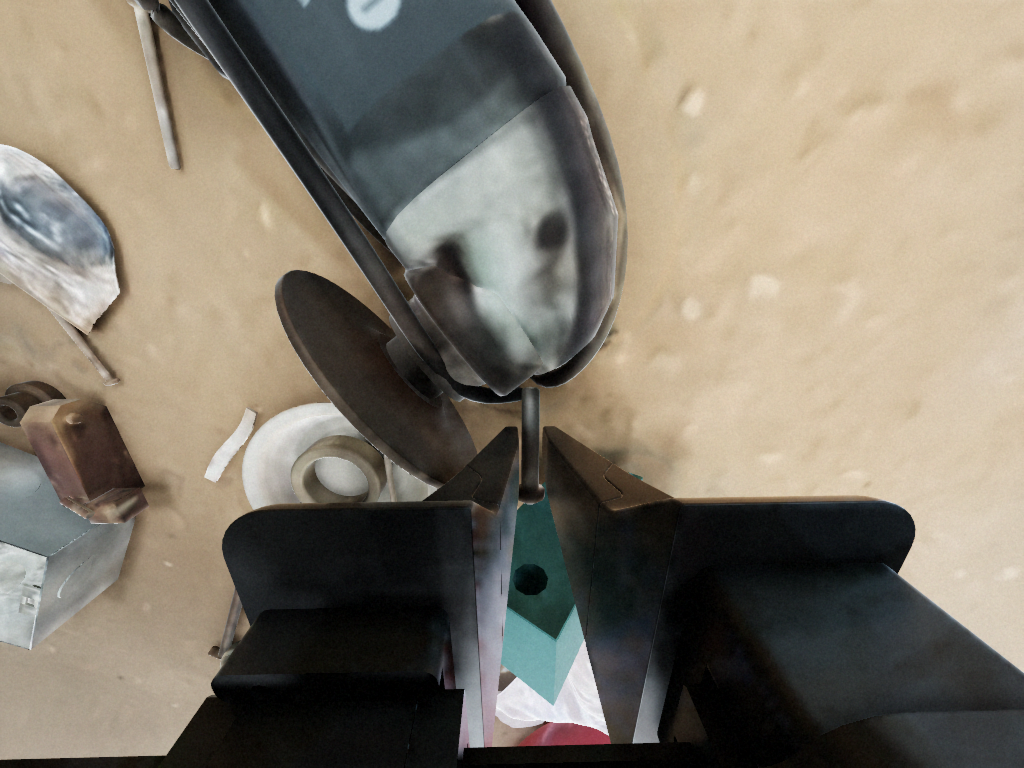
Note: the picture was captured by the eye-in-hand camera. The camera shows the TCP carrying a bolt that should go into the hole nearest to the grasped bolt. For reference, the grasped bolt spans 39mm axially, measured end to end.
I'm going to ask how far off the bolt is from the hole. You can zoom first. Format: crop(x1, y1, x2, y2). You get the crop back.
crop(370, 320, 670, 620)
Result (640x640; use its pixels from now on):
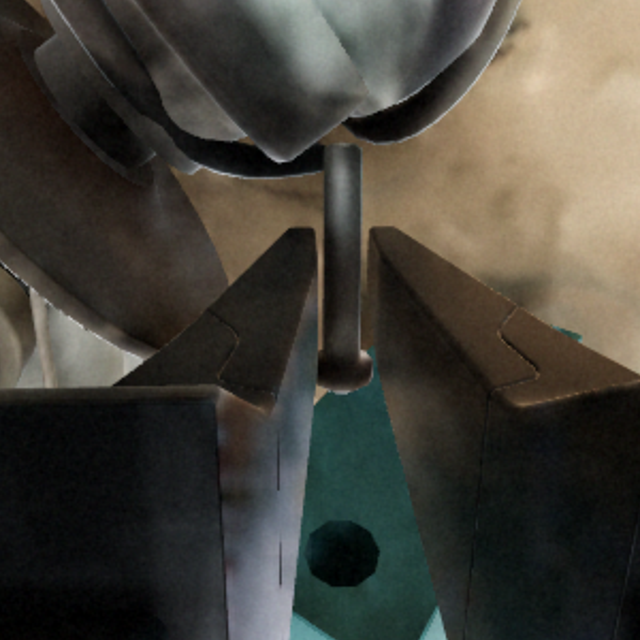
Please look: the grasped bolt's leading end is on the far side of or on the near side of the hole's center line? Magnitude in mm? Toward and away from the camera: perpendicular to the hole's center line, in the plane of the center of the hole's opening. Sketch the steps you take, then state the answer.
Leading end at [341, 384], hole at [341, 552]
Gap along the axis ≈ 32.1 mm
Pushed straight in, it lands at [340, 532]
Its miss has a component of 19.4 px to the far side
Scale that way ≈ 5.09 px/mm
Offset = 19.4 / 5.09 = 3.8 mm
=> 3.8 mm to the far side
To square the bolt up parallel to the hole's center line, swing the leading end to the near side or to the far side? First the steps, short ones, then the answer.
Leading end at [341, 384]
30 mm back along its center line: [342, 201]
If it were straight, that would be at [342, 216]
The difference has a component of 18.5 px to the far side
At about 2.92 px/mm, that's 18.5 / 2.92 = 6.3 mm
Its rear end leans asin(6.3 / 30) = 12° that way, so its leading end points to the near side
=> far side
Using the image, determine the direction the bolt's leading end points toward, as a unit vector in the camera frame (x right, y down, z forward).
[0.00, 0.99, 0.14]
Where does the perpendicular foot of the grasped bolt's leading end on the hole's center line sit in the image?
[342, 400]
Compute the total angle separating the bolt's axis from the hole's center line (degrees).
12
